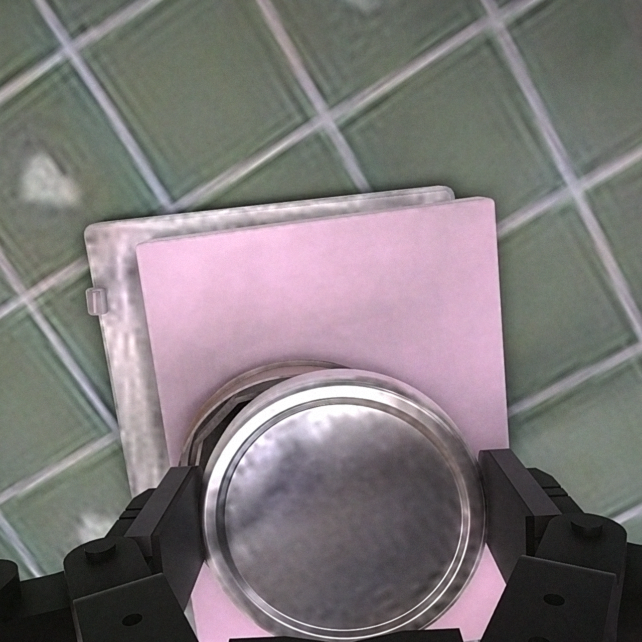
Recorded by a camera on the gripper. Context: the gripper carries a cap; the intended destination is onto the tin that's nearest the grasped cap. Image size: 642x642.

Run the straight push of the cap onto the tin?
Not yet. Tilt the cap's back end 6 degrees to the far side, pivoting on its leading end. Move the cap 9.7 mm left. Then push it straight on.
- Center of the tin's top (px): (303, 496)
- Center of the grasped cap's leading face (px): (342, 504)
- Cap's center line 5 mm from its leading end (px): (342, 513)
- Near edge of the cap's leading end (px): (349, 368)
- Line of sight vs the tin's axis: 29 degrees
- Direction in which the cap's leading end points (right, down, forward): [0.02, -0.13, 0.99]
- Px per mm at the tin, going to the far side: 3.6
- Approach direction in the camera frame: [0.03, -0.23, 0.97]
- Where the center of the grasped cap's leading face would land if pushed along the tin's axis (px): (342, 495)
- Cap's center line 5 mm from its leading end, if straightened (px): (342, 515)
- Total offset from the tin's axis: 9.7 mm
